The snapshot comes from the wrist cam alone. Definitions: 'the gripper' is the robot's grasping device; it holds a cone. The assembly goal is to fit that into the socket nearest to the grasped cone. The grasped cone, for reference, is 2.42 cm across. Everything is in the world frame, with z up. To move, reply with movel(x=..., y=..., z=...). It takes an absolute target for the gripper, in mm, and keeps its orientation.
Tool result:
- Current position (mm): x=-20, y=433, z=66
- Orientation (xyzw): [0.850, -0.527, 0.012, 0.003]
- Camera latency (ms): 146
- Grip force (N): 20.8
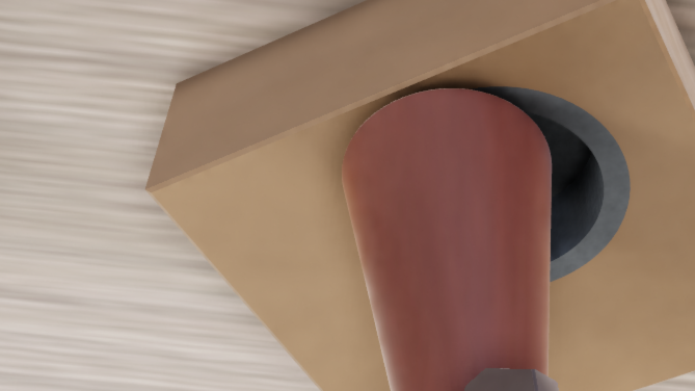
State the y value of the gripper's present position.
433
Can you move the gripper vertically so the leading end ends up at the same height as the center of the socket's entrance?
movel(x=-20, y=433, z=65)
